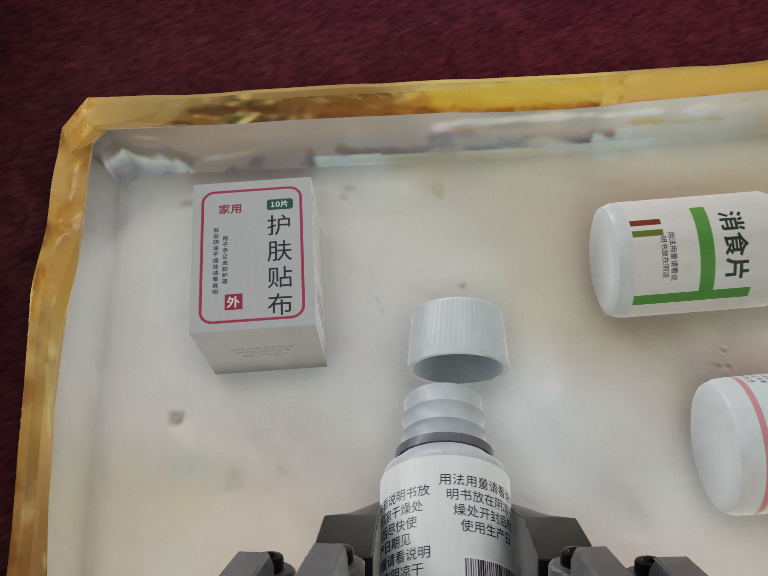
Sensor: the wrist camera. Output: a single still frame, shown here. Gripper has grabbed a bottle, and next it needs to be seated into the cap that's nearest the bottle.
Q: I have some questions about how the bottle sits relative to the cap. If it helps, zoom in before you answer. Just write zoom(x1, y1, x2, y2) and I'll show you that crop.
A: zoom(280, 196, 660, 576)
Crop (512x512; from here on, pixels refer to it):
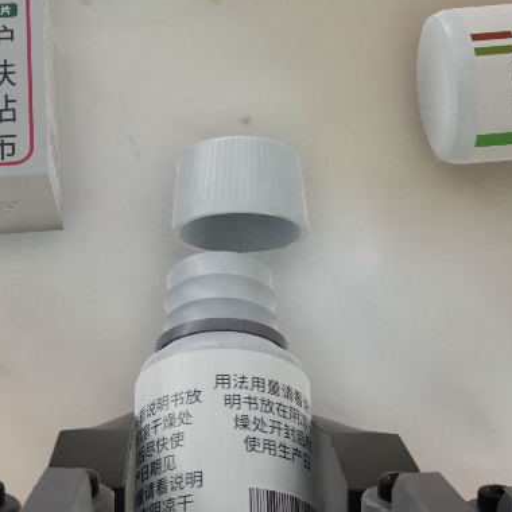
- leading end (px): (219,279)
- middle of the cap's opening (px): (240,233)
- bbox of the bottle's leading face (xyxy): [167, 251, 271, 304]
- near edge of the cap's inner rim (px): (240,212)
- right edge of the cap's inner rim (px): (302,233)
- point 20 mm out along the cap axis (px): (241,328)
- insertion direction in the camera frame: [0.02, -0.91, 0.41]
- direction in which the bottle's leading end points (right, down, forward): [0.02, -0.79, 0.62]
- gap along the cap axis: 9.7 mm
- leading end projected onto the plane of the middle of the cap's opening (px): (218,233)
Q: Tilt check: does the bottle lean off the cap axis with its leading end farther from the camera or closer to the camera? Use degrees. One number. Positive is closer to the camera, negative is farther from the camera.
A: -13.9
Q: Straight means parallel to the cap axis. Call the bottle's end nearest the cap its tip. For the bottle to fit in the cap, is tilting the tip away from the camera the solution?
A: No
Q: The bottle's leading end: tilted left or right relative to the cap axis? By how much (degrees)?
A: 0.9° left
